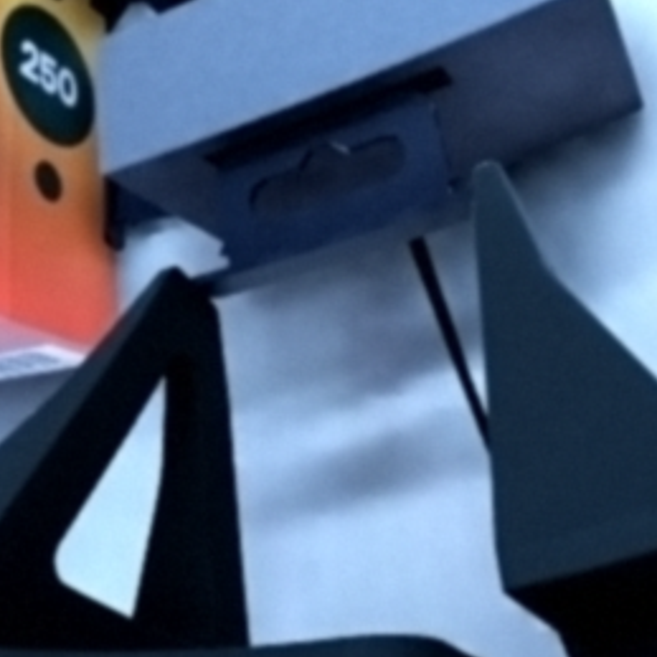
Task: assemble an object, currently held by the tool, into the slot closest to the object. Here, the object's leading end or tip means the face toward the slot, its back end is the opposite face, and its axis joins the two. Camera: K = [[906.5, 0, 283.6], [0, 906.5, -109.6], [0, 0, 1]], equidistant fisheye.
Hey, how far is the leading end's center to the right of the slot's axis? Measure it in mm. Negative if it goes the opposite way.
-1
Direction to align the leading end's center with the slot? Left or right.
Right
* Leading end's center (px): (317, 124)
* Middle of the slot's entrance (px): (325, 122)
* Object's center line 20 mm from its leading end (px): (336, 229)
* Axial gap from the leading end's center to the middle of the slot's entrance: 1 mm
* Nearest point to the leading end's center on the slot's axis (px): (326, 127)
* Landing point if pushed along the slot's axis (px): (316, 119)
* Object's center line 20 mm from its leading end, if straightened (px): (337, 229)
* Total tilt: 0.8°
